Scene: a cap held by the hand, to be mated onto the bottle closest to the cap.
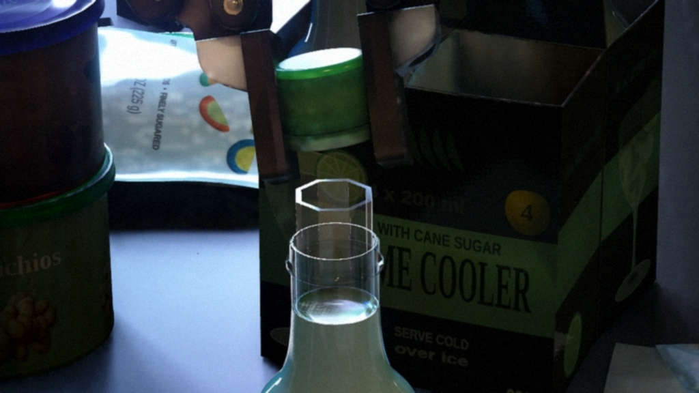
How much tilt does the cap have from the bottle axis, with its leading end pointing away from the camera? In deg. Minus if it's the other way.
-10
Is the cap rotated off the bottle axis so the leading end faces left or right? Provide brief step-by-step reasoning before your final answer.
Leading end at (333, 137)
20 mm back along its center line: (320, 61)
If it were straight, that would be at (332, 64)
The difference has a component of 11.9 px left
At about 4.0 px/mm, that's 11.9 / 4.0 = 3.0 mm
Its upper end leans asin(3.0 / 20) = 9° that way, so its leading end points right
=> right
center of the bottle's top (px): (333, 194)
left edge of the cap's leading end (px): (283, 146)
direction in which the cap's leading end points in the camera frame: [0.16, 0.96, 0.24]
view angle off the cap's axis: 77°
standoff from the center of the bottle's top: 15.8 mm
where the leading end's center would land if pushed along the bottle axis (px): (334, 194)
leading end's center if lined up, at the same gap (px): (332, 137)
